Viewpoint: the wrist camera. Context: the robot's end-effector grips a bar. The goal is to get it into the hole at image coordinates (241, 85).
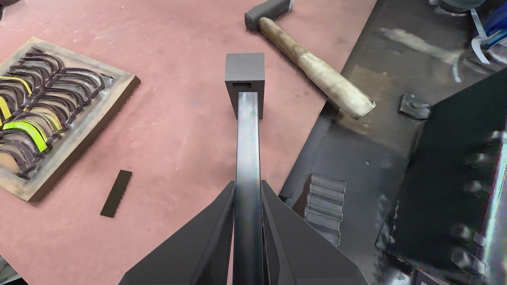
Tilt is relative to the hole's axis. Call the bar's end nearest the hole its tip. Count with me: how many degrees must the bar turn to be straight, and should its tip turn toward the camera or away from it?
6.3 degrees, toward the camera.
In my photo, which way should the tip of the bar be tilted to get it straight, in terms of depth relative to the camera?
Toward the camera
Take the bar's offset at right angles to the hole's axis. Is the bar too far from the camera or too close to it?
Too close to the camera, by 4.5 mm.
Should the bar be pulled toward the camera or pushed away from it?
pushed
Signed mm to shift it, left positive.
7.0 mm
